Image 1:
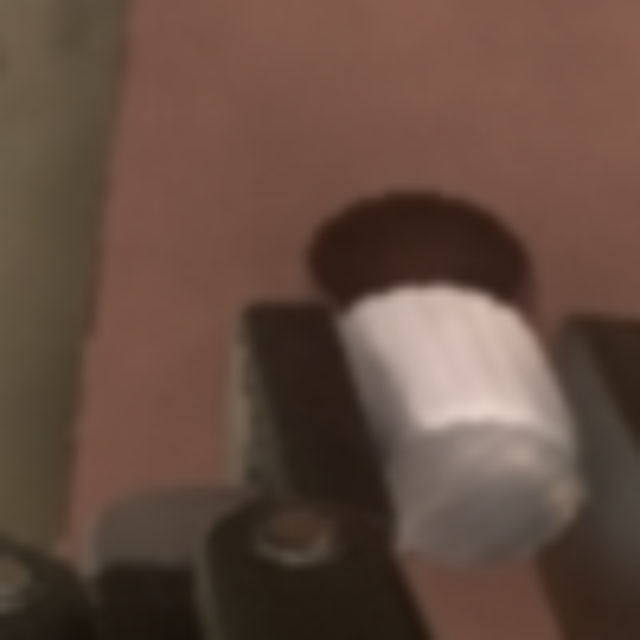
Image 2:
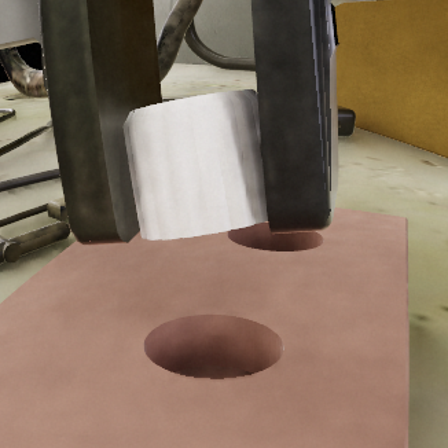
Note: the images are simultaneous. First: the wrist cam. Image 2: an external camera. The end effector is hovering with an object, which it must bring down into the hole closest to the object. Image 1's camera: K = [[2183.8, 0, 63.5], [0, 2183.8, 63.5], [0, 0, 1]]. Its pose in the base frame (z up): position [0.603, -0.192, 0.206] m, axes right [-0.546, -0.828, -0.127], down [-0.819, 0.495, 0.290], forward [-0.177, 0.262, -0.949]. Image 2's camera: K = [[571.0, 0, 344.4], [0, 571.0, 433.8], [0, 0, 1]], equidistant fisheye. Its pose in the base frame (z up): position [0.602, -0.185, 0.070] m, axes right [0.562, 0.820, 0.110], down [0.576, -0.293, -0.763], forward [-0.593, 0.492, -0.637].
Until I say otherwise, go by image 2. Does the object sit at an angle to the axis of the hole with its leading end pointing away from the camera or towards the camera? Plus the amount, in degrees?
9 degrees towards
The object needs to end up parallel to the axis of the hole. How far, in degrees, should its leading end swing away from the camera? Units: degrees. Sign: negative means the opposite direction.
9
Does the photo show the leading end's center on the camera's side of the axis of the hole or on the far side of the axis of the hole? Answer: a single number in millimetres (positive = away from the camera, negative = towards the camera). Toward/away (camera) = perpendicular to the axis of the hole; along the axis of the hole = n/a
0
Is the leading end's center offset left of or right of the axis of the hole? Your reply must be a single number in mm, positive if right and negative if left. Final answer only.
0
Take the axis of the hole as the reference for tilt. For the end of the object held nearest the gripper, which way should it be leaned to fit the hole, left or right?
right
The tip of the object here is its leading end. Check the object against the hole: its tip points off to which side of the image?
Right
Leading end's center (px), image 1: (424, 374)
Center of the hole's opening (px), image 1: (418, 287)
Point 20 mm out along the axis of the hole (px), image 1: (425, 386)
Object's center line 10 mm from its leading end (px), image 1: (454, 445)
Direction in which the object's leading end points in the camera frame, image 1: [-0.07, -0.41, 0.91]
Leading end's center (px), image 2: (212, 221)
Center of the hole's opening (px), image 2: (213, 343)
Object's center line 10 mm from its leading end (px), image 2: (199, 145)
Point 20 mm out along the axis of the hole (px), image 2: (212, 209)
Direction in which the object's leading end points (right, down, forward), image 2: [0.09, 0.83, 0.54]
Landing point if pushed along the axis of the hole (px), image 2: (213, 344)
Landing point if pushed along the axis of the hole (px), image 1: (417, 283)
